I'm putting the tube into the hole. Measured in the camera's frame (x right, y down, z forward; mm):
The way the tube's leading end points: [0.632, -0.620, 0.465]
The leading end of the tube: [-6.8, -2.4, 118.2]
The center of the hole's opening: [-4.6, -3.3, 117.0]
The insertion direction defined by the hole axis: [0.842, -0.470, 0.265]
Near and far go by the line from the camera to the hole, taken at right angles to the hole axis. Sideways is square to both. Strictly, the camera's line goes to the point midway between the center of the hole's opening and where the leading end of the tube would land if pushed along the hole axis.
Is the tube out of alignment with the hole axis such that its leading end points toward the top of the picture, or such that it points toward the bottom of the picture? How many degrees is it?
up, 13 deg
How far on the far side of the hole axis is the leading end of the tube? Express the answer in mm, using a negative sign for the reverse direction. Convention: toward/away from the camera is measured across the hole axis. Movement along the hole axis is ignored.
1.8
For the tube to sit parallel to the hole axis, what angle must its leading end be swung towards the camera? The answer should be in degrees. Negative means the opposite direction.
14
